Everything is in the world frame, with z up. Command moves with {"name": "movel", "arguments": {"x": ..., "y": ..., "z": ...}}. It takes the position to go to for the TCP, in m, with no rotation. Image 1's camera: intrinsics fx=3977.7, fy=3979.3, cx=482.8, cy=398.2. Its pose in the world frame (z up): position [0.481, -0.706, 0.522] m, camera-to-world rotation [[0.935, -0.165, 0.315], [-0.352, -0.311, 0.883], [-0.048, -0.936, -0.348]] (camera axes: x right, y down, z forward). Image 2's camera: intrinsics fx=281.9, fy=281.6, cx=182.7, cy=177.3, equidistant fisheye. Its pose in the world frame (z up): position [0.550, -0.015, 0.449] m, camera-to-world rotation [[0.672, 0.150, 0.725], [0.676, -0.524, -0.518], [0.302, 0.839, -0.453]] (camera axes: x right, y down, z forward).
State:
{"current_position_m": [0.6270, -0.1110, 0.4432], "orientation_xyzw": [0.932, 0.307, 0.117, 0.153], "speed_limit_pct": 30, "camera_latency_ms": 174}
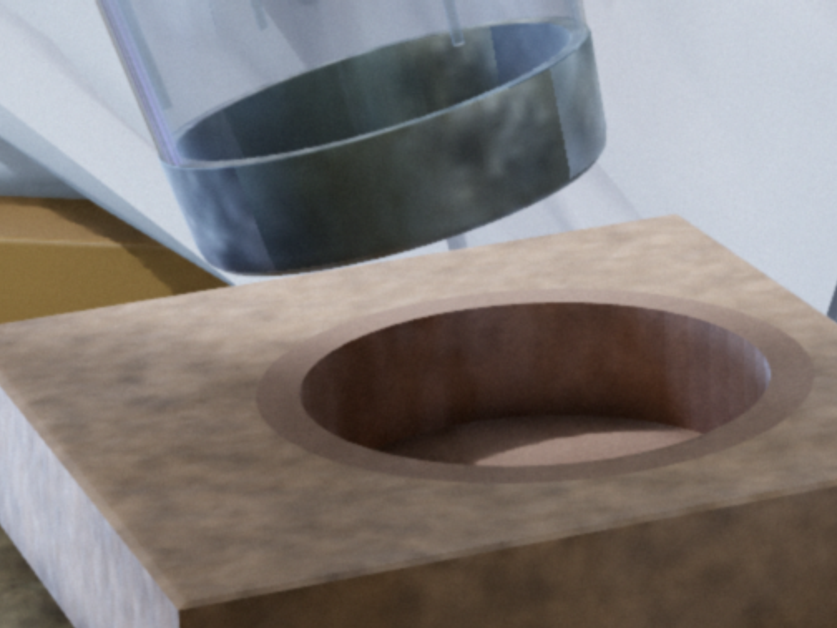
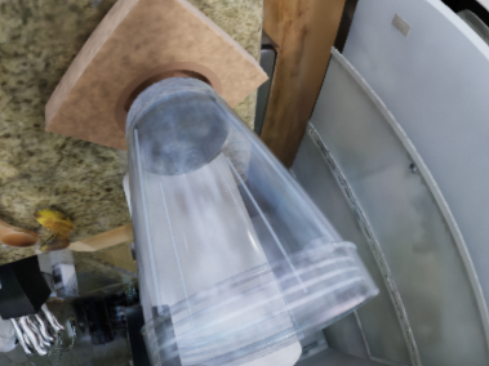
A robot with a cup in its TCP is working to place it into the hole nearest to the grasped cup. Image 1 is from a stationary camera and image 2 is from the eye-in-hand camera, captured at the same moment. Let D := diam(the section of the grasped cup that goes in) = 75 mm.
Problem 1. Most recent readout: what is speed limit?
30%
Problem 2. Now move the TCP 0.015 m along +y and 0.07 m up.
{"name": "movel", "arguments": {"x": 0.6270, "y": -0.0960, "z": 0.5132}}
